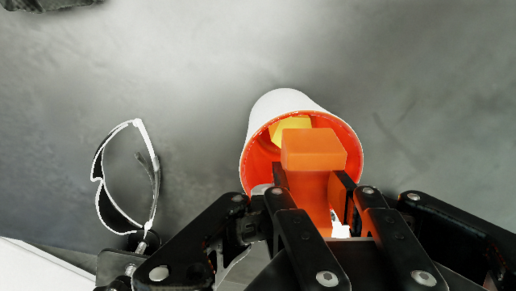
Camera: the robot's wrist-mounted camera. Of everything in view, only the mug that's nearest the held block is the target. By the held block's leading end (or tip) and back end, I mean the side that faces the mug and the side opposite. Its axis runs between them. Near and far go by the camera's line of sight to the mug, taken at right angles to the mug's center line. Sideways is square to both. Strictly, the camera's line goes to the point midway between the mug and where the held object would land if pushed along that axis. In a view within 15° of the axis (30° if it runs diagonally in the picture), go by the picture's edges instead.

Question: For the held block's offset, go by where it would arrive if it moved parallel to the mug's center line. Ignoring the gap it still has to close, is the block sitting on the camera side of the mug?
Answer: Yes
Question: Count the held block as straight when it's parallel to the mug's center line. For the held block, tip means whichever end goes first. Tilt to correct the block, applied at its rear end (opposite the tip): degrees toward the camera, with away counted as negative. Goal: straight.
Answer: 5°
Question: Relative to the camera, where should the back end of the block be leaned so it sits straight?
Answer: Toward the camera
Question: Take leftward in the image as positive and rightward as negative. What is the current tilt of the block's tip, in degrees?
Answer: -3°
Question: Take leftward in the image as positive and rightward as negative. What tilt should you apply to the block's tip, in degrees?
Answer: 3°
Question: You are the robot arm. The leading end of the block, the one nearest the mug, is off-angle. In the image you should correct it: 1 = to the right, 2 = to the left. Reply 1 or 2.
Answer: 2
